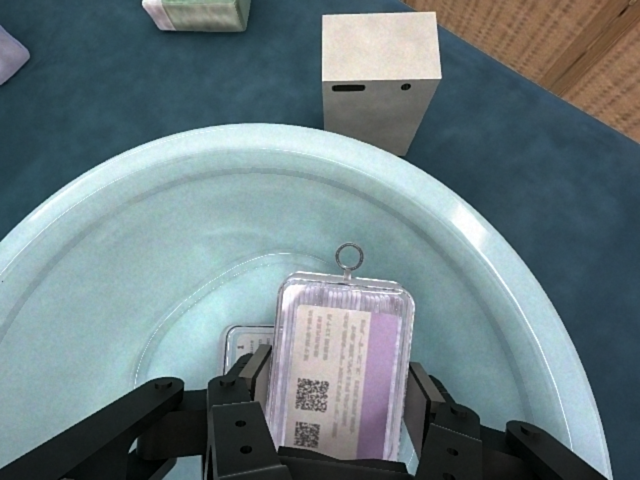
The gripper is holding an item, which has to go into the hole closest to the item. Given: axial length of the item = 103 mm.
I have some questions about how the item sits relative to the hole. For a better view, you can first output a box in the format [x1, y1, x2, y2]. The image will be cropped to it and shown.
[180, 30, 540, 390]
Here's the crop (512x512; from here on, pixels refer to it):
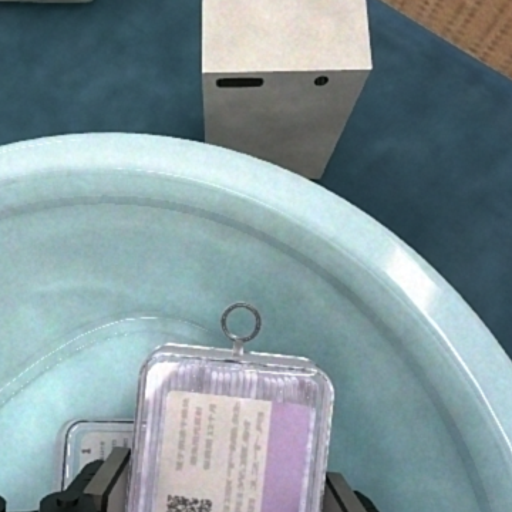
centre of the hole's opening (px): [239, 82]
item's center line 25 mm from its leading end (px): [234, 382]
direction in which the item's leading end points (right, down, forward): [0.10, -0.99, -0.02]
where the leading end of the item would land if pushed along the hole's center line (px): [239, 83]
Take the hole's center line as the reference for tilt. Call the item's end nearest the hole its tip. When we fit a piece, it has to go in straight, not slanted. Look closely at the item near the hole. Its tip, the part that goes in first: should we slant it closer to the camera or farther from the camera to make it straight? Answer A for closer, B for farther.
B
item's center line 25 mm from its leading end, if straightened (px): [244, 385]
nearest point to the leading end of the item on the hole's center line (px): [242, 301]
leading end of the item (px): [242, 301]
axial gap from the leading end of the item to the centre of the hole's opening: 77.2 mm
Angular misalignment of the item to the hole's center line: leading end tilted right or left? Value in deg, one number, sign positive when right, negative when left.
7
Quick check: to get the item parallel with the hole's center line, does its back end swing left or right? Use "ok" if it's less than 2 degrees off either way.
right
